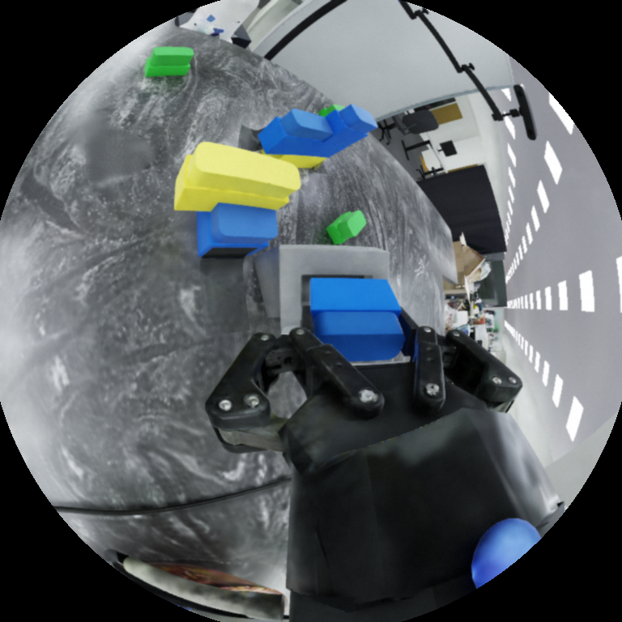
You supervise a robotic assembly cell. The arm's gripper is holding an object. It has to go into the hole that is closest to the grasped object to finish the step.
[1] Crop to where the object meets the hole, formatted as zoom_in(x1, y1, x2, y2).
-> zoom_in(280, 220, 430, 370)
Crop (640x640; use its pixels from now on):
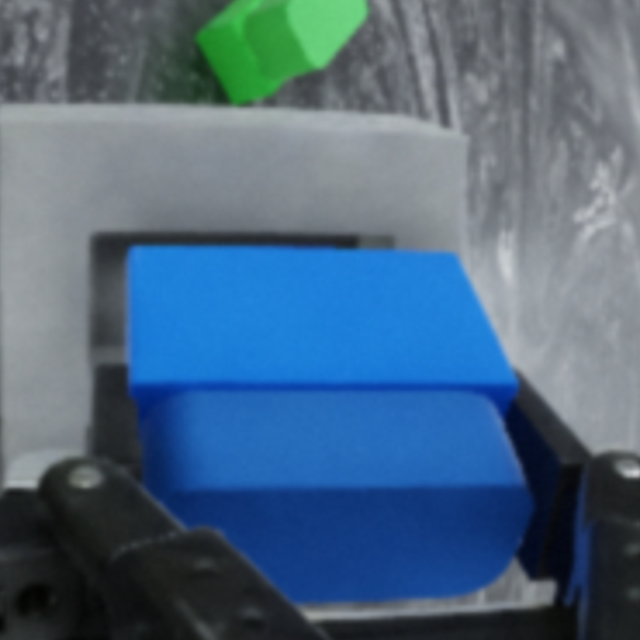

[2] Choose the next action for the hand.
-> Swing the object's back end 5° to the right and 18° toward the top of the picture, pivoting on its leading end. Move the object 6.1 mm to the left and 2.9 mm toward the bottom of the picture. Then slide it straight in.
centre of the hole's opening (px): [243, 308]
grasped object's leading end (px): [289, 314]
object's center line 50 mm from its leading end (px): [332, 507]
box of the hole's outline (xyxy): [87, 232, 396, 384]
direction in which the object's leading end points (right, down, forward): [-0.01, -0.66, 0.75]
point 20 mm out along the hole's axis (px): [267, 341]
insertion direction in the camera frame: [-0.11, -0.38, 0.92]
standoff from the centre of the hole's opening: 13.0 mm
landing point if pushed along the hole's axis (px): [273, 294]
